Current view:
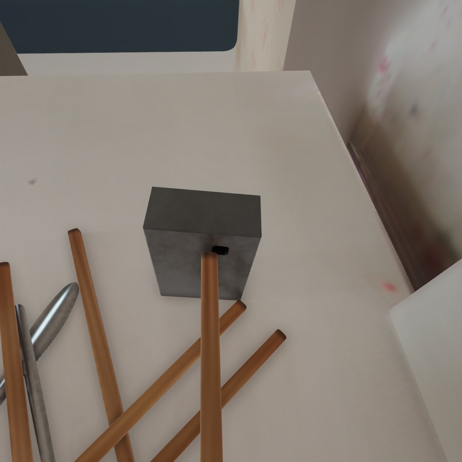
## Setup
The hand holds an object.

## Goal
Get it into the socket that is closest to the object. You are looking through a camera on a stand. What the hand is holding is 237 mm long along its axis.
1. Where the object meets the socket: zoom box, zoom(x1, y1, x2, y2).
zoom(150, 210, 250, 310)
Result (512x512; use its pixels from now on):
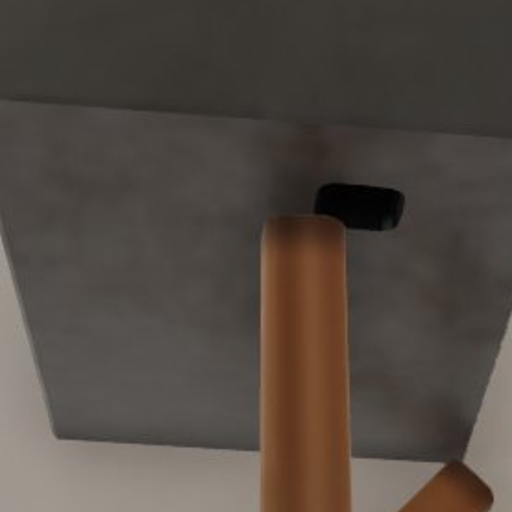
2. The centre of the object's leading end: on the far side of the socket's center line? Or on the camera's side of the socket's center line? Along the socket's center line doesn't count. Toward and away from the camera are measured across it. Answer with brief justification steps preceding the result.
Leading end at (302, 229), socket at (358, 207)
Gap along the axis ≈ 2.2 mm
Pushed straight in, it lands at (304, 209)
Its miss has a component of 4.9 px away from the camera
Scale that way ≈ 5.31 px/mm
Offset = 4.9 / 5.31 = 0.9 mm
Answer: Far side
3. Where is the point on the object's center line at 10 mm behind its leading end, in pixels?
(303, 329)
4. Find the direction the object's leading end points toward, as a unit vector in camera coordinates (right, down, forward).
[-0.05, -0.85, 0.52]
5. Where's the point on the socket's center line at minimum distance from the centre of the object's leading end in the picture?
(357, 228)
